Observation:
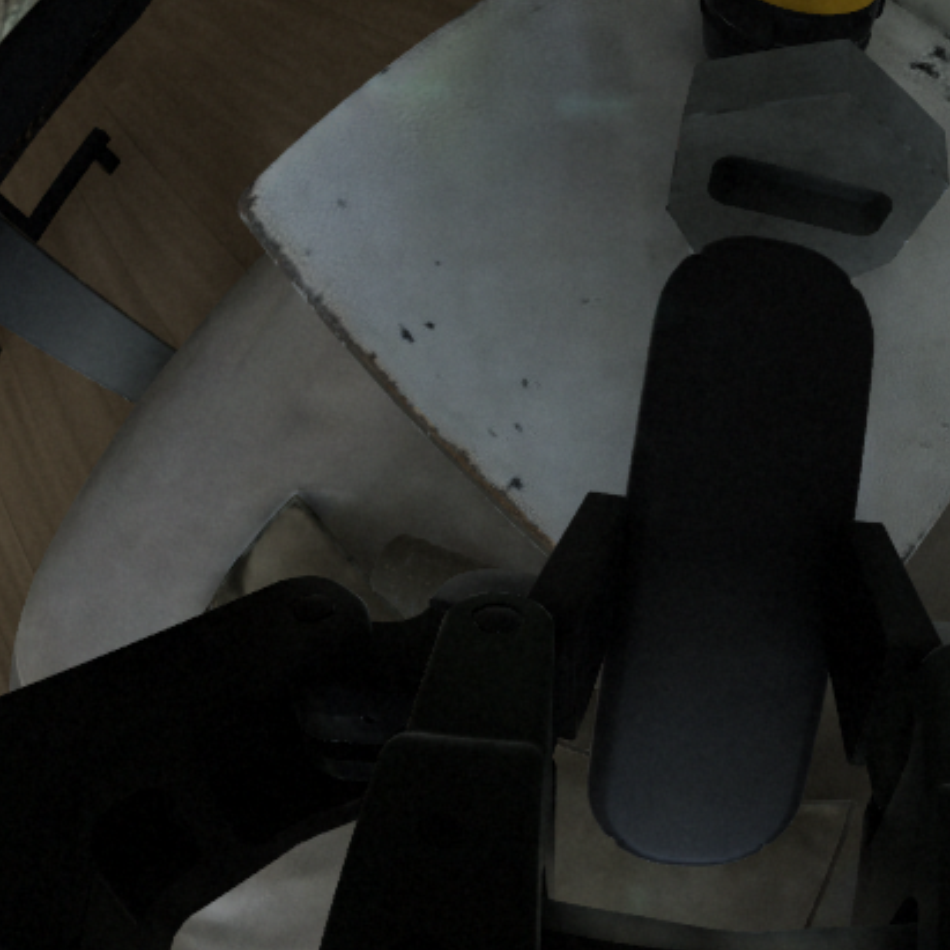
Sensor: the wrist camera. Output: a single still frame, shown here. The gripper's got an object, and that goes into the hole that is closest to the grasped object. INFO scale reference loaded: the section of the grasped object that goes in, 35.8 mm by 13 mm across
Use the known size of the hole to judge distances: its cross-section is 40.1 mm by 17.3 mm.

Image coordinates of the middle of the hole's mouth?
[800, 197]

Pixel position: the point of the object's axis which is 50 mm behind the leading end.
[737, 530]

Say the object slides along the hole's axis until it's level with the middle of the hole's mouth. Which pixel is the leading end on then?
[785, 150]

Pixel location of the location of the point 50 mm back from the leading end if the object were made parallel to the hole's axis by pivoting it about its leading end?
[736, 527]

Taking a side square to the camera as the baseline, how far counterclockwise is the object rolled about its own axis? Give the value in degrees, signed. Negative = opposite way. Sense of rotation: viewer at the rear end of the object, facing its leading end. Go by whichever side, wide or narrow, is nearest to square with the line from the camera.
-14

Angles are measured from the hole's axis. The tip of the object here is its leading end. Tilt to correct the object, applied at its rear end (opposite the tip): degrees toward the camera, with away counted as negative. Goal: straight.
13°

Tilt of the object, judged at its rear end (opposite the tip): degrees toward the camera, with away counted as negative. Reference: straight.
-13°

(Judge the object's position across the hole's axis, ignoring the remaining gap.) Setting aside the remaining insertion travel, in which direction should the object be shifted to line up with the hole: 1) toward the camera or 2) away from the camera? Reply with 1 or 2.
2

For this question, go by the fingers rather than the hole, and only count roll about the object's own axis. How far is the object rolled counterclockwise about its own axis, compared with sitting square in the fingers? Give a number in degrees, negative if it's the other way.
-10
